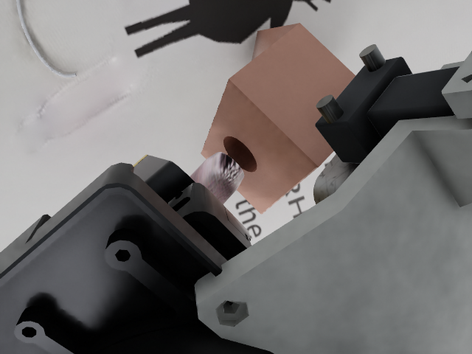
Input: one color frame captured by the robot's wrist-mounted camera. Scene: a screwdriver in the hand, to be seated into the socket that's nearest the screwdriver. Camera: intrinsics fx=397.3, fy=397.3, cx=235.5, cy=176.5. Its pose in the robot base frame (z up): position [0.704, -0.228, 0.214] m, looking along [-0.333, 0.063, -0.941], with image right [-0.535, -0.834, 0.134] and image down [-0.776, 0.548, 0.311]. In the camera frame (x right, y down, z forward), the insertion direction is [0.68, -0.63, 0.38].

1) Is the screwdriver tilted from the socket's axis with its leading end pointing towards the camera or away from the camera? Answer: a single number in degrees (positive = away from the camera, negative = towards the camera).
-9.5
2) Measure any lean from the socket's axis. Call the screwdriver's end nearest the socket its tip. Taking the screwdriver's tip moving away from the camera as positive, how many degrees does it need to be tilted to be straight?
9.5°
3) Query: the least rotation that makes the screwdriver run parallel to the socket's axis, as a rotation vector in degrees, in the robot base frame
[7, 3, -7]
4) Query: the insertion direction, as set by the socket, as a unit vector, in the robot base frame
[0.00, -0.88, -0.47]
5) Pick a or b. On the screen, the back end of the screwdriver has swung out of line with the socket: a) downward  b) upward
a
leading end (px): (233, 161)
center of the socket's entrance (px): (239, 154)
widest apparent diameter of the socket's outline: 45 px
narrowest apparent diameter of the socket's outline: 19 px
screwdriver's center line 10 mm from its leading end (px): (218, 178)
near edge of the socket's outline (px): (247, 147)
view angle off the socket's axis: 64.8°
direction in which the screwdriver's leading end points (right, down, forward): [0.66, -0.72, 0.22]
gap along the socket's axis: 5 mm
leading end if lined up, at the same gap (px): (232, 161)
